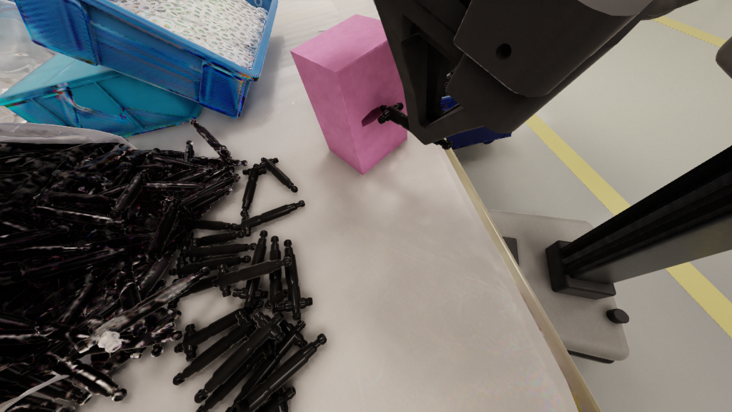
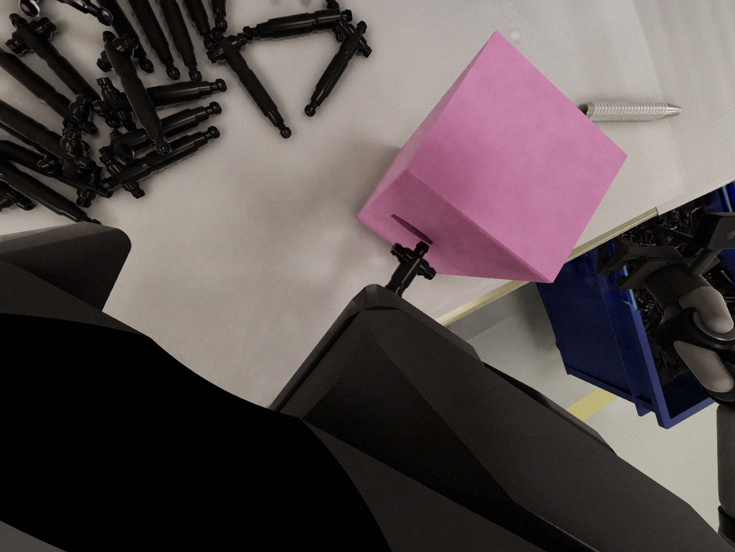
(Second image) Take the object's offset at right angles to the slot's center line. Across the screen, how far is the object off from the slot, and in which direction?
7.3 mm to the right
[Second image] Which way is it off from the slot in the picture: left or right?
Right
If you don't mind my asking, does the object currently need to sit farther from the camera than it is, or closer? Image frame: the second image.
farther
